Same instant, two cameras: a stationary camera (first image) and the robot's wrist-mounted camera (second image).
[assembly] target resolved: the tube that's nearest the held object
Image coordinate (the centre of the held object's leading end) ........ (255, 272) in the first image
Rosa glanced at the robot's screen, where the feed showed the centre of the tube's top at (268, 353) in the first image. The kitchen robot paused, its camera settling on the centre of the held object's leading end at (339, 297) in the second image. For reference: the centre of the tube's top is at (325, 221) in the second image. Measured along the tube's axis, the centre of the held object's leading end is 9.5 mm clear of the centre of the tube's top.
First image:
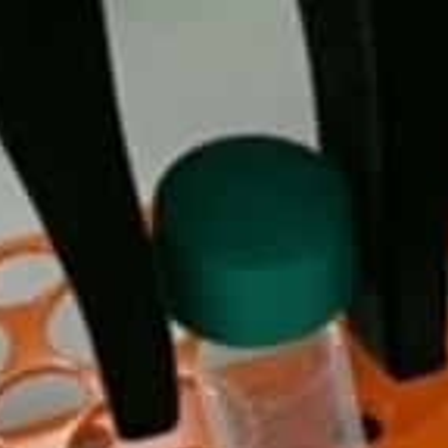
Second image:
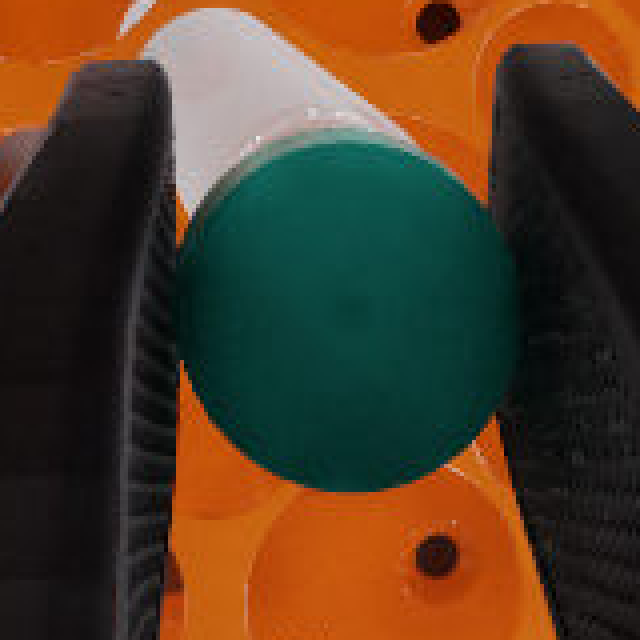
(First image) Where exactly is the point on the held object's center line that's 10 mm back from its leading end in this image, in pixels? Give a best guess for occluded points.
(253, 206)
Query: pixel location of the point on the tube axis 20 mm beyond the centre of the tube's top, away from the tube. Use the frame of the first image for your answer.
(231, 210)
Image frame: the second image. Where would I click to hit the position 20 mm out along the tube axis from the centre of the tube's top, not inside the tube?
(389, 304)
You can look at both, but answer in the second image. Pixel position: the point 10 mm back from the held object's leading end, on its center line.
(349, 314)
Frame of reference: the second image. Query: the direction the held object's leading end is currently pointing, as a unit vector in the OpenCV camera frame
[0.00, 0.14, 0.99]
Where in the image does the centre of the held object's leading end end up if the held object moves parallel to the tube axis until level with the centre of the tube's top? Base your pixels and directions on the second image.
(313, 259)
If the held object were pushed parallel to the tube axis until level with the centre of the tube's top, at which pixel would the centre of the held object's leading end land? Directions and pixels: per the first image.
(271, 336)
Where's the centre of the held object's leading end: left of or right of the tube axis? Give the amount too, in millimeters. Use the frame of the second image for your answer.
1 mm left
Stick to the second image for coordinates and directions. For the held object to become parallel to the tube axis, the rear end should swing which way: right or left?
right
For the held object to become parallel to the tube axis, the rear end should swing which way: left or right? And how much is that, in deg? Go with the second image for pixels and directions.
8 deg right
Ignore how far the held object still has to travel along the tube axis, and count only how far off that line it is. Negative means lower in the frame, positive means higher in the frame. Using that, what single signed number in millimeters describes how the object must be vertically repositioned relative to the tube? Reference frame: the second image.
+3 mm
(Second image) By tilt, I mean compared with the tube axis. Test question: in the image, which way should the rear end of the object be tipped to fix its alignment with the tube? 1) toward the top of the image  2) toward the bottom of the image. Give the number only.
2
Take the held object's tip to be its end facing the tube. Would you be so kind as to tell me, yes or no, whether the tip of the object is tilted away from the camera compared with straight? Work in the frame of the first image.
Yes
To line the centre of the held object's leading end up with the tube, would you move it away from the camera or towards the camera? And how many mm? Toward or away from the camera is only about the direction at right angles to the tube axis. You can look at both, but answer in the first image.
3 mm towards
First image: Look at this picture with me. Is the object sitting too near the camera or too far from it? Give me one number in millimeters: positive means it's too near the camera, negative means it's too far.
-3 mm
